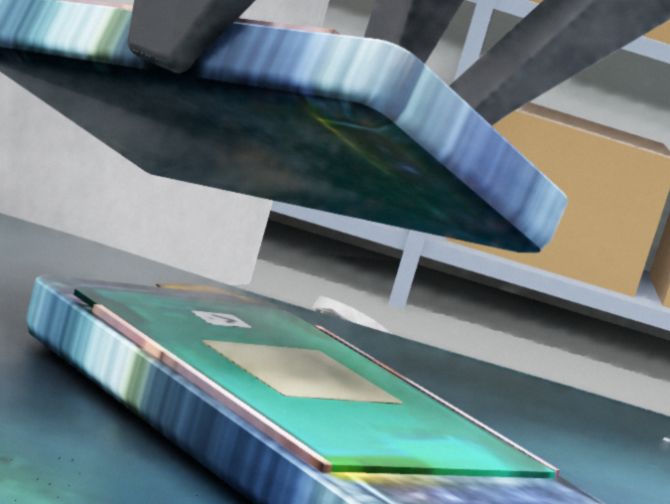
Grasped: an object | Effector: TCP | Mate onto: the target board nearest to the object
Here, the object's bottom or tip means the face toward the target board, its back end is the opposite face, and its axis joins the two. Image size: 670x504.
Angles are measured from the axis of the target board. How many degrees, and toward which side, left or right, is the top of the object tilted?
9 degrees, right

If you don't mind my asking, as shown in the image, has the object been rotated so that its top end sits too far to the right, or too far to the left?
Its top end sits 9° too far to the right.

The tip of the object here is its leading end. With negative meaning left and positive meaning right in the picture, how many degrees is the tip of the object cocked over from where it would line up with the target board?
-9°

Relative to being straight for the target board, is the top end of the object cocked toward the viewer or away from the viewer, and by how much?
Away from the viewer, 22°

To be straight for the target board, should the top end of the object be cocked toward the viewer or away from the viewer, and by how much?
Toward the viewer, 22°

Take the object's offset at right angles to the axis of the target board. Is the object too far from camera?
Yes

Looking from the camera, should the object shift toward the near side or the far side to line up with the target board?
Near side

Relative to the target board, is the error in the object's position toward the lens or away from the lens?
Away from the lens

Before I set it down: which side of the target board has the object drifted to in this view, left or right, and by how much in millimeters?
Left, 22 millimeters

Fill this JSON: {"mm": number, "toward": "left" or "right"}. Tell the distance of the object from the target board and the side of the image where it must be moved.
{"mm": 22, "toward": "right"}

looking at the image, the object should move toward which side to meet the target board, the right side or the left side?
the right side
